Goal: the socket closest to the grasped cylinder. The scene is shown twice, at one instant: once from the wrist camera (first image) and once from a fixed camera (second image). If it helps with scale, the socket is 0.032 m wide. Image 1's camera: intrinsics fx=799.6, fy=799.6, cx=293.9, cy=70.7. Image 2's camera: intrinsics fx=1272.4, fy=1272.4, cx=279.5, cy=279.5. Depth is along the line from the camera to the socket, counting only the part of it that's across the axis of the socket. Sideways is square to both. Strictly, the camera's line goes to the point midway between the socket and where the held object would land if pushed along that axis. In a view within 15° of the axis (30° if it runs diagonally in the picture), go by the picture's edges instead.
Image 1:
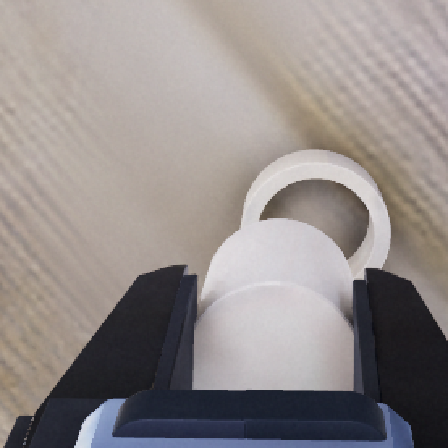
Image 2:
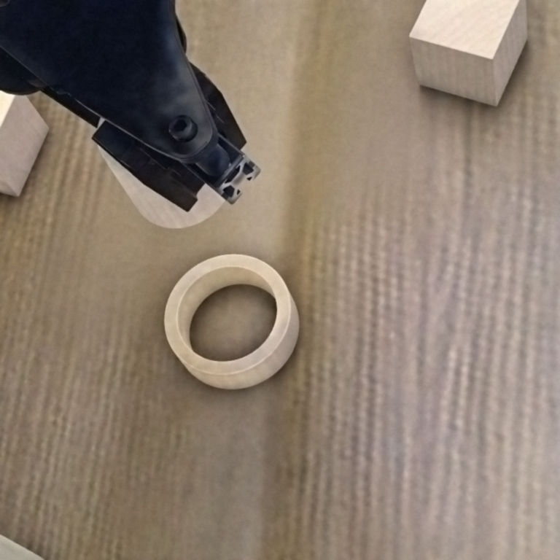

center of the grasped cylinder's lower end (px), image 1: [279, 288]
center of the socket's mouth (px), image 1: [315, 235]
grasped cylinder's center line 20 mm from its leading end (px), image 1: [275, 336]
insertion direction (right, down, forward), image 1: [-0.01, -0.15, 0.99]
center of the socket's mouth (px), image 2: [226, 312]
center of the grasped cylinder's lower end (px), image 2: [182, 182]
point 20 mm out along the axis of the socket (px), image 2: [211, 288]
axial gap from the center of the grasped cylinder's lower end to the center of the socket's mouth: 60.9 mm
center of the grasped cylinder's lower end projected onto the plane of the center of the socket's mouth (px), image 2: [232, 270]
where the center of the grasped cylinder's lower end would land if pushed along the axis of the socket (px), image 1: [282, 195]
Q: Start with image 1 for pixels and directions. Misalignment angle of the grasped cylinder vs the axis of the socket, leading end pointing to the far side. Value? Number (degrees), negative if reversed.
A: 0
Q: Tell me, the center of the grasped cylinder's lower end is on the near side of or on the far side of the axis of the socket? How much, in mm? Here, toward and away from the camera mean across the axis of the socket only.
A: near side, 12.1 mm
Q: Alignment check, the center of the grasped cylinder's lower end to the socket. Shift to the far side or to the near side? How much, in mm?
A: far side, 12.1 mm
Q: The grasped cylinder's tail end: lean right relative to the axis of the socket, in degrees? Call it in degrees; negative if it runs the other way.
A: -1
